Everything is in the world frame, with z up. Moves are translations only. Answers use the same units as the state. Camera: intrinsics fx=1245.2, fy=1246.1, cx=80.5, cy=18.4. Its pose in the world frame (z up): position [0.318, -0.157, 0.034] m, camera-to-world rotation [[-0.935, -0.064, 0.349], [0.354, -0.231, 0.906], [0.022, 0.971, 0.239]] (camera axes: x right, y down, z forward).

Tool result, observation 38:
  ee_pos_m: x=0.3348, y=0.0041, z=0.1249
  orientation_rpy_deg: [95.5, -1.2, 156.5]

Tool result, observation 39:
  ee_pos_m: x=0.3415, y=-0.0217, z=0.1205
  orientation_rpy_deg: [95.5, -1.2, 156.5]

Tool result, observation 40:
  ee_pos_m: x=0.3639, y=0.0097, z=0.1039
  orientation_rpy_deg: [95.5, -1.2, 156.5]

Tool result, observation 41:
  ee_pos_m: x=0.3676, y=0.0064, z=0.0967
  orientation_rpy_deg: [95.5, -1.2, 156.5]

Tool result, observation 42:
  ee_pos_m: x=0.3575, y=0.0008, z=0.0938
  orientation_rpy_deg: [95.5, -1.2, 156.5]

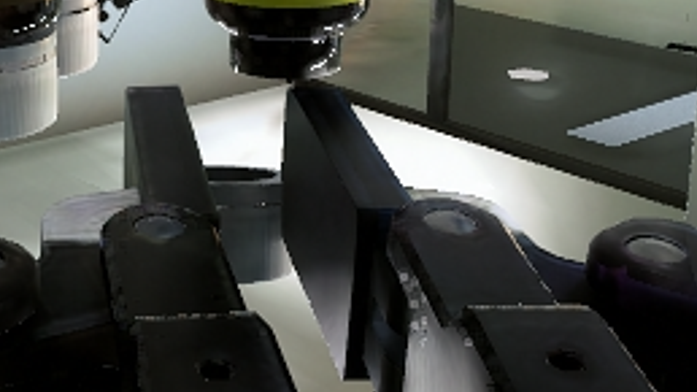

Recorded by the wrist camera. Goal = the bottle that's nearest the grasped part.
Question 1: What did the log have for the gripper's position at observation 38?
x=0.3348, y=0.0041, z=0.1249

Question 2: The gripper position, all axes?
x=0.3575, y=0.0008, z=0.0938
